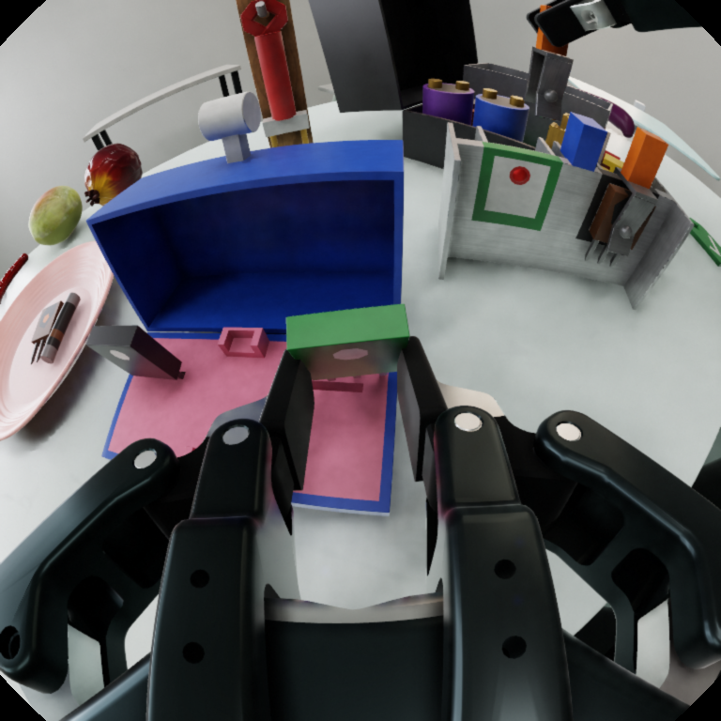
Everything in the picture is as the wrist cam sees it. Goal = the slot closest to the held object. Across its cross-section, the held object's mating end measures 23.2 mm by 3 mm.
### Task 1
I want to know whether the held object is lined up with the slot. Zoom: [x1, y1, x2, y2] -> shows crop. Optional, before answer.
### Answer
[240, 210, 480, 450]
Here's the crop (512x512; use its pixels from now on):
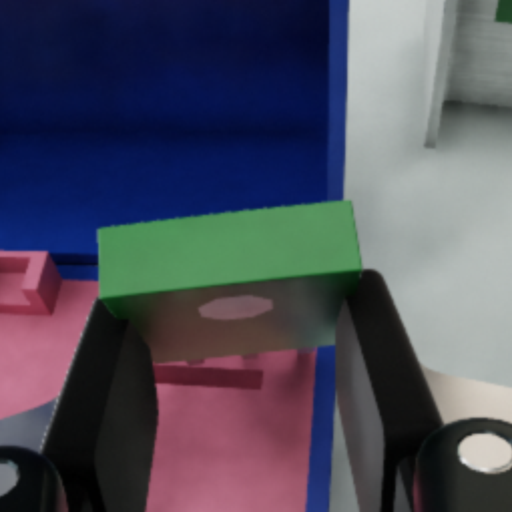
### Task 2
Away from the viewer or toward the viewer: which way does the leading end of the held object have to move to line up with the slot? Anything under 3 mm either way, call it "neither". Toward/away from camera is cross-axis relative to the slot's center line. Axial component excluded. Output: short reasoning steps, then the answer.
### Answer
Lower end at (251, 356), slot at (196, 376)
Gap along the axis ≈ 1.2 mm
Pushed straight in, it lands at (251, 359)
Its miss has a component of 3.7 px away from the viewer
Scale that way ≈ 4.72 px/mm
Offset = 3.7 / 4.72 = 0.8 mm
=> neither
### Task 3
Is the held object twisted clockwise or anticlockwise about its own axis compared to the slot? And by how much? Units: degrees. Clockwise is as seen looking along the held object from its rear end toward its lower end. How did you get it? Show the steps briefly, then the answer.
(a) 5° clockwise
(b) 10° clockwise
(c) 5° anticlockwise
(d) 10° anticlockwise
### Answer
Across its lower end, its midline runs from (193, 362) to (308, 349)
Matched to the slot, that would run from (193, 352) to (309, 360)
So it's rolled about 10° anticlockwise
=> d
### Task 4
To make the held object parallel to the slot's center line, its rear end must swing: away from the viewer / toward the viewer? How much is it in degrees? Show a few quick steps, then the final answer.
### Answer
If it were straight, the held object would be seen about 28° from end-on
It's seen about 14° from end-on
Its rear end leans 28 - 14 = 14° toward the viewer, so its lower end points away from the viewer
=> 14° away
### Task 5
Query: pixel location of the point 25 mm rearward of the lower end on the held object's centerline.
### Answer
(242, 318)
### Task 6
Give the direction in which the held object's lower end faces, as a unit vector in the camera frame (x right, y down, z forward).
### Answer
[0.04, 0.28, 0.96]
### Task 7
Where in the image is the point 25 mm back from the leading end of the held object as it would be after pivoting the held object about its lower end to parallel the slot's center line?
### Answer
(238, 281)
